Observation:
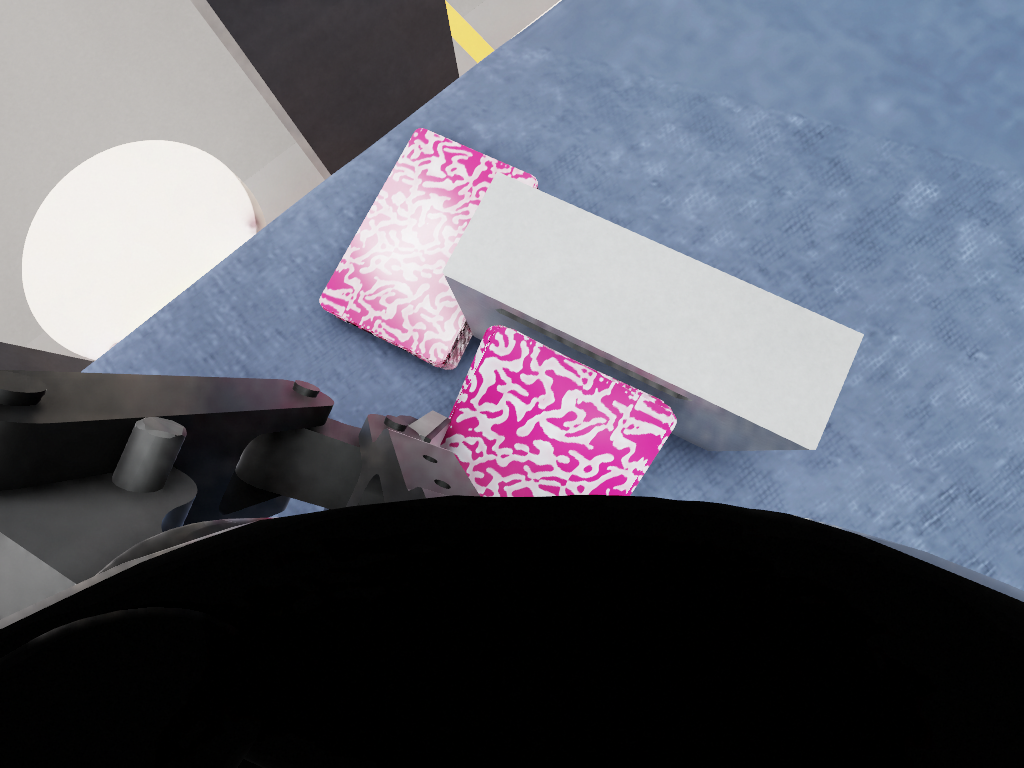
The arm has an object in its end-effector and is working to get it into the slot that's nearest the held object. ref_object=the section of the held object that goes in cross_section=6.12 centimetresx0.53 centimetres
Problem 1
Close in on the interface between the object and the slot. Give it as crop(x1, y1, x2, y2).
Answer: crop(430, 230, 800, 600)
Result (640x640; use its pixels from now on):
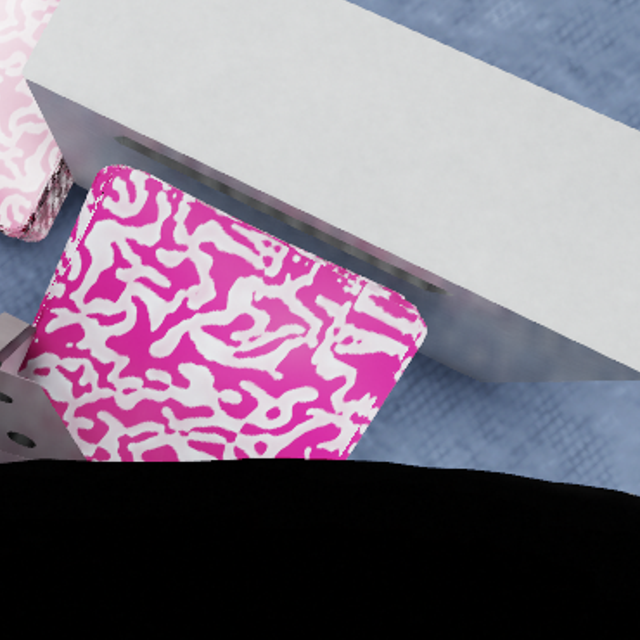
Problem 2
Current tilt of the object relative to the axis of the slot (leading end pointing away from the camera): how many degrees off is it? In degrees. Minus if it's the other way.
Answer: -21
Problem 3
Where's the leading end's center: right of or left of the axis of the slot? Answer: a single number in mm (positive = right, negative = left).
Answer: 0
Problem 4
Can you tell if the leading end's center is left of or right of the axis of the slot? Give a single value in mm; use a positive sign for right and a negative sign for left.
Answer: 0
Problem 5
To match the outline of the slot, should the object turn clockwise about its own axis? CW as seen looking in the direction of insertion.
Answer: No
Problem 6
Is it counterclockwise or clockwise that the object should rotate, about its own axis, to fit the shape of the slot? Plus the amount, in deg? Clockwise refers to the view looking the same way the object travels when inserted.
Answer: 7° counterclockwise
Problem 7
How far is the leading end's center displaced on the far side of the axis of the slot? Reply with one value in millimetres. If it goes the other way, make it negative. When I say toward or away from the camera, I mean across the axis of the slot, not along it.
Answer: +1
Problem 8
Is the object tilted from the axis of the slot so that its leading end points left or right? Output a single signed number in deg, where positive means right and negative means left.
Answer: +1
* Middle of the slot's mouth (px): (276, 214)
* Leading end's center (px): (271, 231)
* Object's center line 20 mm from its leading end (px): (217, 333)
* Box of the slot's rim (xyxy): [113, 136, 453, 296]
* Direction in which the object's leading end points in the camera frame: [0.42, -0.87, -0.25]
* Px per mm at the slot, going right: 6.0
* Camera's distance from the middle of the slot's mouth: 13.4 cm
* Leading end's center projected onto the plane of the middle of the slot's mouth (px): (279, 216)
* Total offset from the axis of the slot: 1 mm
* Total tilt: 21°
